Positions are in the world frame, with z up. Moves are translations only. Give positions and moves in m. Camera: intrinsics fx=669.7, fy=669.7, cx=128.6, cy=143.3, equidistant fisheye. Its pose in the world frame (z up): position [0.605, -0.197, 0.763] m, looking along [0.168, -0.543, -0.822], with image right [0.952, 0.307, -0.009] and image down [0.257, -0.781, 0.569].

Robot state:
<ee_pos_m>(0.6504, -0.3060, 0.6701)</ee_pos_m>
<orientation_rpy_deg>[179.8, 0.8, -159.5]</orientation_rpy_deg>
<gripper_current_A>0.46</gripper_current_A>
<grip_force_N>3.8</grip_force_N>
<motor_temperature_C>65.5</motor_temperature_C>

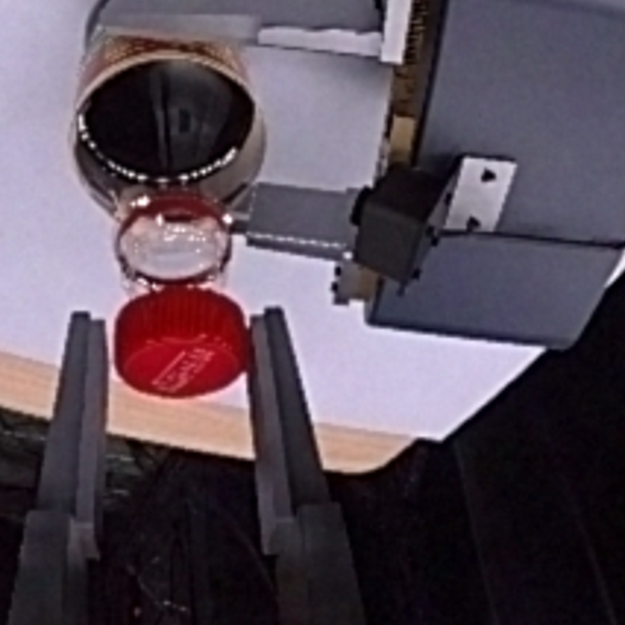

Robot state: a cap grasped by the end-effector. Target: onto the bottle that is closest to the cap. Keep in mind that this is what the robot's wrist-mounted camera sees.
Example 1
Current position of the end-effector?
(0.6504, -0.3060, 0.6701)

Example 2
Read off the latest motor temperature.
65.5 C
